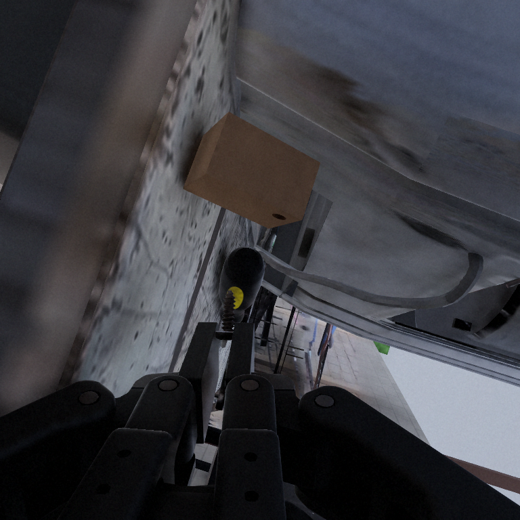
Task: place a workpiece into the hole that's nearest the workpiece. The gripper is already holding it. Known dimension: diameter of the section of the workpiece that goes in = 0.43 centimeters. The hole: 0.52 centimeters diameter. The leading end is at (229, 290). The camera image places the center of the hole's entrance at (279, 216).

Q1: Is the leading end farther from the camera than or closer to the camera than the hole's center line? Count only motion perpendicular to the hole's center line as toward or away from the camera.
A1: Farther

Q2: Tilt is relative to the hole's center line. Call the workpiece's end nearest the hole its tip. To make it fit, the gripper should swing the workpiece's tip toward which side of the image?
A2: Right
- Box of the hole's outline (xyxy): [272, 213, 286, 219]
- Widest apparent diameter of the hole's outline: 15 px
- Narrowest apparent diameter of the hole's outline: 4 px
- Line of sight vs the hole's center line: 73 deg
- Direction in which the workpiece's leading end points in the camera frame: [0.05, -0.98, 0.18]
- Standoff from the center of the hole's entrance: 29.8 mm
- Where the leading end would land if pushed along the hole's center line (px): (256, 211)
